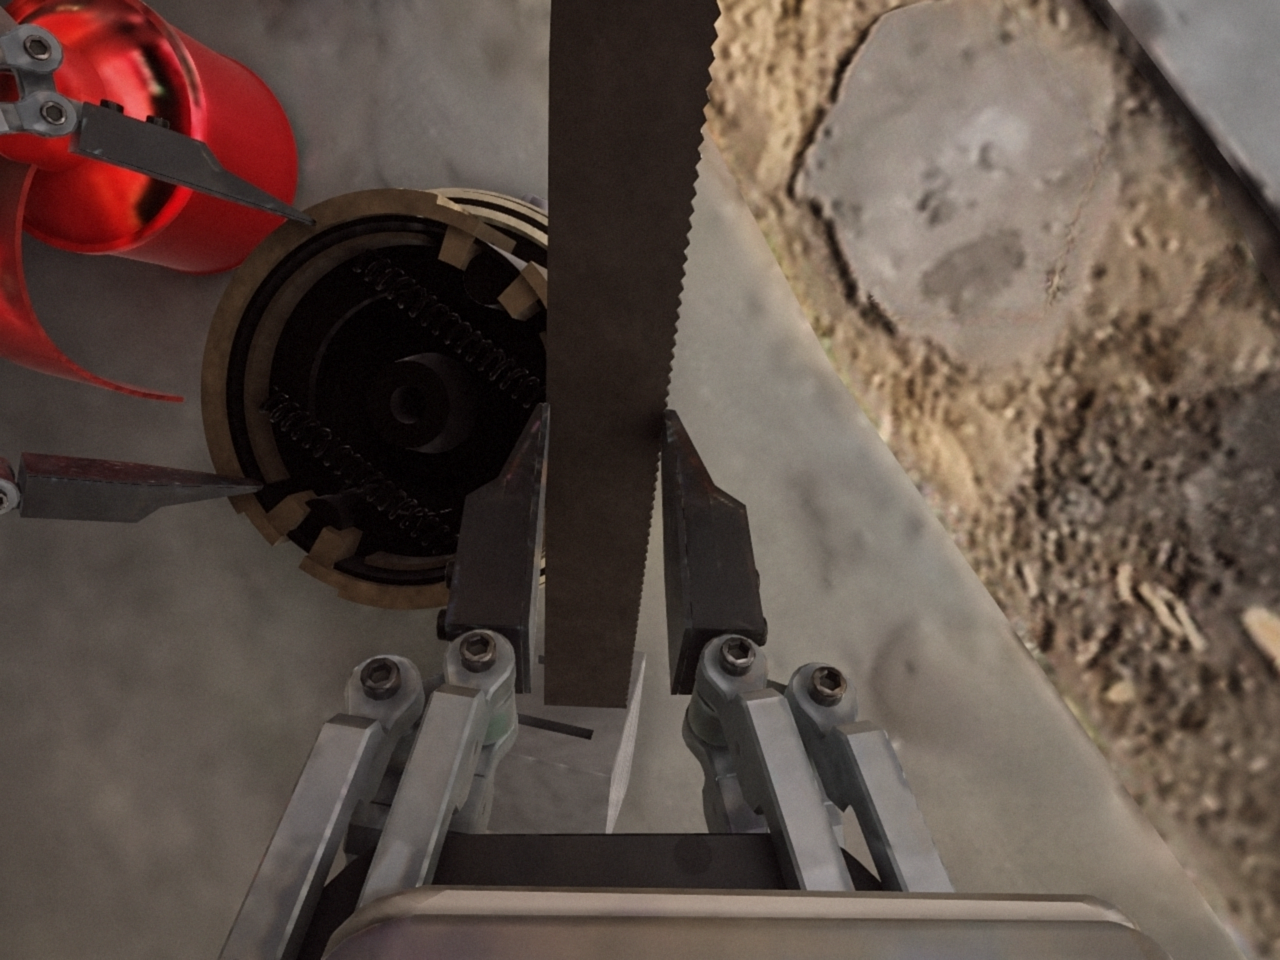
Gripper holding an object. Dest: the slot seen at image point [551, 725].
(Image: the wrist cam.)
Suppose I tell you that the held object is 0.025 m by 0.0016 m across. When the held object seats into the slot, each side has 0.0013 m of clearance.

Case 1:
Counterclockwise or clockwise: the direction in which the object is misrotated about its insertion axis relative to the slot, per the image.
counterclockwise
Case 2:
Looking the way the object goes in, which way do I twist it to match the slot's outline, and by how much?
Clockwise, 13°
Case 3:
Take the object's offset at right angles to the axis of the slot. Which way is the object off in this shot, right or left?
It's off to the right.
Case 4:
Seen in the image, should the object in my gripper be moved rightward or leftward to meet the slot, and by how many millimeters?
Leftward, 10.3 mm
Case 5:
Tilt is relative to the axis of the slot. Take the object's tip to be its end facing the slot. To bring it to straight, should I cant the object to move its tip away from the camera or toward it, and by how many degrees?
Tip toward the camera, 10°
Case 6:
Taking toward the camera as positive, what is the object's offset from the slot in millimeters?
9.3 mm
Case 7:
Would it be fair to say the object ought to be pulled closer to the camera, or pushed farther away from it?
pushed
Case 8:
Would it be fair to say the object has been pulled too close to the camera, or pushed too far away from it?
pulled
